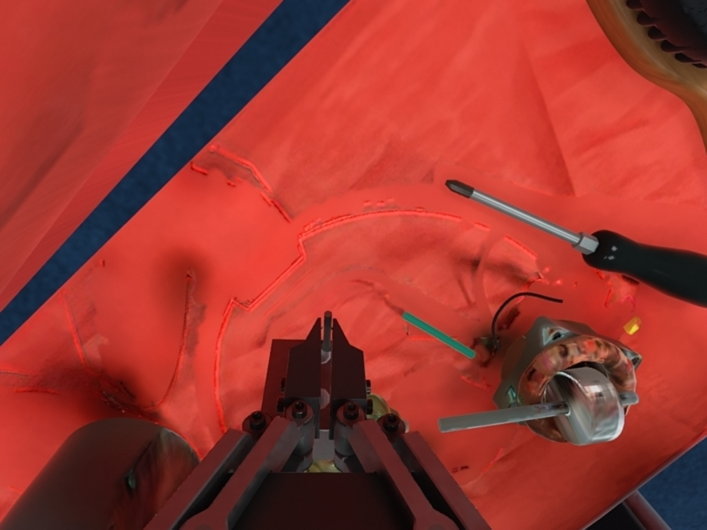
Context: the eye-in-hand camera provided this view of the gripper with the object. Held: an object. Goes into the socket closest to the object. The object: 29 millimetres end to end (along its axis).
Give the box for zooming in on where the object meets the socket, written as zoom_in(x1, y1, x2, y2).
zoom_in(270, 300, 370, 400)
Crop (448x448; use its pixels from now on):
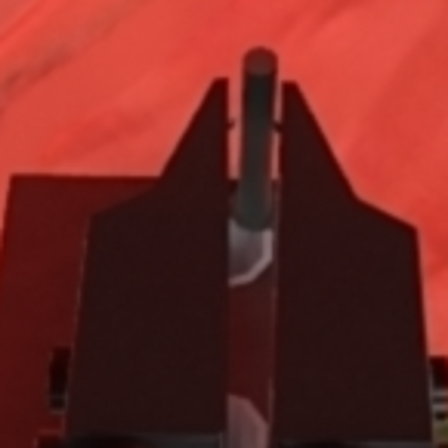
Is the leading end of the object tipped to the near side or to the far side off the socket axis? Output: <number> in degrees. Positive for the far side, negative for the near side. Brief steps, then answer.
If it were straight, the object would be seen about 35° from end-on
It's seen about 35° from end-on
Its rear end leans 35 - 35 = 0°
Final answer: 0
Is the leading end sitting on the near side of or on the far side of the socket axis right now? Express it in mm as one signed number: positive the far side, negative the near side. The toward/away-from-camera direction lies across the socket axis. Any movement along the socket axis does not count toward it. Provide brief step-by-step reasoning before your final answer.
Leading end at [253, 218], socket at [223, 244]
Gap along the axis ≈ 2.3 mm
Pushed straight in, it lands at [253, 230]
Its miss has a component of 14.3 px to the far side
Scale that way ≈ 7.18 px/mm
Offset = 14.3 / 7.18 = 2.0 mm
Final answer: 2.0
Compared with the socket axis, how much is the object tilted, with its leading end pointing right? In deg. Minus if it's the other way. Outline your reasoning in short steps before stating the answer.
Leading end at [253, 218]
20 mm back along its center line: [257, 112]
If it were straight, that would be at [255, 111]
The difference has a component of 2.0 px right
At about 9.14 px/mm, that's 2.0 / 9.14 = 0.2 mm
Its rear end leans asin(0.2 / 20) = 1° that way, so its leading end points left
Final answer: -1
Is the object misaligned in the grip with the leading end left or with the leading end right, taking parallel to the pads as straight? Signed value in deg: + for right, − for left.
0
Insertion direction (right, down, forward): [-0.06, 0.73, 0.68]
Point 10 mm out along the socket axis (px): [223, 193]
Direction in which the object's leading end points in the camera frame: [-0.07, 0.73, 0.68]
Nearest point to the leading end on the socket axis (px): [223, 233]
